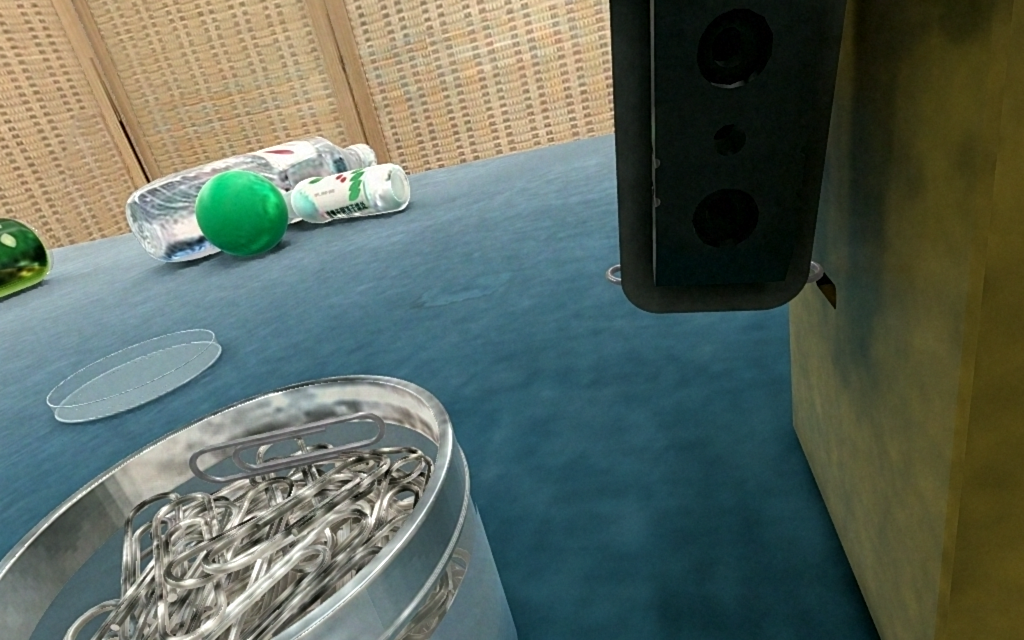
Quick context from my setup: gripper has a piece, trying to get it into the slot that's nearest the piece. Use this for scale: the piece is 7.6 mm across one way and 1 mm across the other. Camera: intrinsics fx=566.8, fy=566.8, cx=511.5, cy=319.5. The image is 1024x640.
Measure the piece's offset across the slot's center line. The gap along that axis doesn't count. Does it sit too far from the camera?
No.
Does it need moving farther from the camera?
Yes.
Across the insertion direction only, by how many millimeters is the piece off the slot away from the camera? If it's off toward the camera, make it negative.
-5.8 mm
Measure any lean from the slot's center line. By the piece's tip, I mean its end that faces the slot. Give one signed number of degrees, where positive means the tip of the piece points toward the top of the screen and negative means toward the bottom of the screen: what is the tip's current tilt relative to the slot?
-6
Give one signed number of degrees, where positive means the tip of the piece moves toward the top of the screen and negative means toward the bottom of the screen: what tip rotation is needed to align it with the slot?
6
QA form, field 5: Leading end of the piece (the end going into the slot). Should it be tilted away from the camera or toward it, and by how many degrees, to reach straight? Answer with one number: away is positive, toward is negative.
-4°
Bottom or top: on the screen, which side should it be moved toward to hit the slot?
bottom
